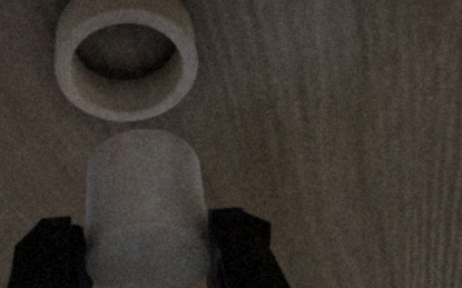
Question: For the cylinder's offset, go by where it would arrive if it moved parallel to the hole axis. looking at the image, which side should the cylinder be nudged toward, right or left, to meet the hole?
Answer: left
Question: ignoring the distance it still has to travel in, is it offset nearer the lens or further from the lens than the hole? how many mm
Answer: further from the lens, 3.2 mm
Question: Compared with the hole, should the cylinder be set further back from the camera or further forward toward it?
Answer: Further forward
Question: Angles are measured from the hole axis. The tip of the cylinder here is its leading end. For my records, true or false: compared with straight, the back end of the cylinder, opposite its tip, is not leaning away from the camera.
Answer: True
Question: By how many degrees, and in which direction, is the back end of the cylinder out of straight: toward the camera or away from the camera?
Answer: 4°, toward the camera
